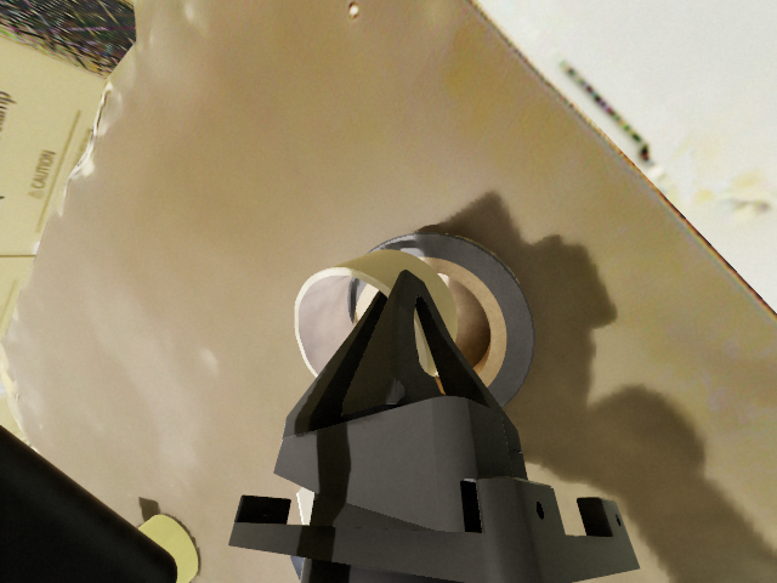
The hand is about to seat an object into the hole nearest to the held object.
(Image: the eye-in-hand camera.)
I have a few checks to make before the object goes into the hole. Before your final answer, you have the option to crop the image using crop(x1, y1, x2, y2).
crop(260, 140, 550, 430)
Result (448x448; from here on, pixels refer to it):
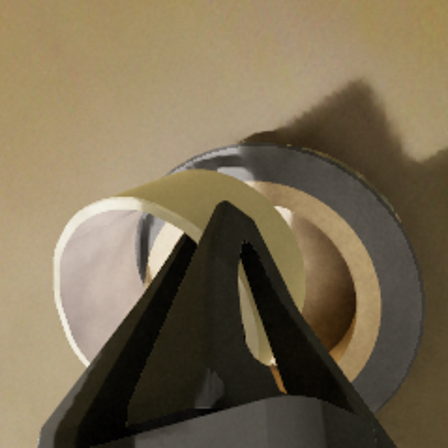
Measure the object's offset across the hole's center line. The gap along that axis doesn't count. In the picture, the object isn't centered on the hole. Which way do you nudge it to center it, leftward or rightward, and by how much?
Rightward, 15.9 mm
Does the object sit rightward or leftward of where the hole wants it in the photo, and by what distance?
Leftward, 15.9 mm
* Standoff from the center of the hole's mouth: 14.2 mm
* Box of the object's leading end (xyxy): [128, 169, 306, 357]
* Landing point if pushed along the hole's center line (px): [218, 261]
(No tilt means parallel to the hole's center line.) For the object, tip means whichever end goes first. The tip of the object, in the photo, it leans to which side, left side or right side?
right
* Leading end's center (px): [208, 268]
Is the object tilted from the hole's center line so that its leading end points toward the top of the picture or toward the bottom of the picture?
Up
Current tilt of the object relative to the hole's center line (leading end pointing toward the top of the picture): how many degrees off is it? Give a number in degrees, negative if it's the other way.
9.4
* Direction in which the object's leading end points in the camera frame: [0.50, -0.30, 0.81]
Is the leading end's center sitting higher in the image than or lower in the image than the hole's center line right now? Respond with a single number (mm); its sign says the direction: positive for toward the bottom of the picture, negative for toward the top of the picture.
-17.1
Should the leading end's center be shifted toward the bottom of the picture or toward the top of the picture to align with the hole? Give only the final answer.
Down
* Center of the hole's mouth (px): [252, 301]
